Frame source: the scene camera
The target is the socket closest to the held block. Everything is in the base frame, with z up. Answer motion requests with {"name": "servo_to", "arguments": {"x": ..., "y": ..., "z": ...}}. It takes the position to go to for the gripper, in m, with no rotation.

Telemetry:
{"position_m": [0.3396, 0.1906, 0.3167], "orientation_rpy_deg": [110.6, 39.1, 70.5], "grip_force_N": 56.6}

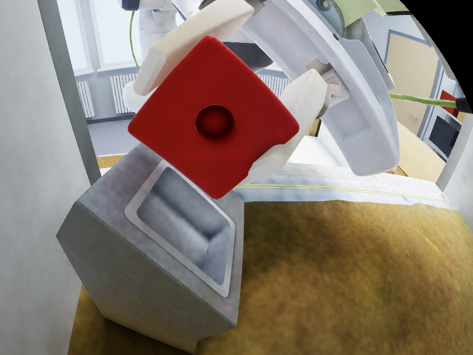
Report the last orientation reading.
[110.6, 39.1, 70.5]
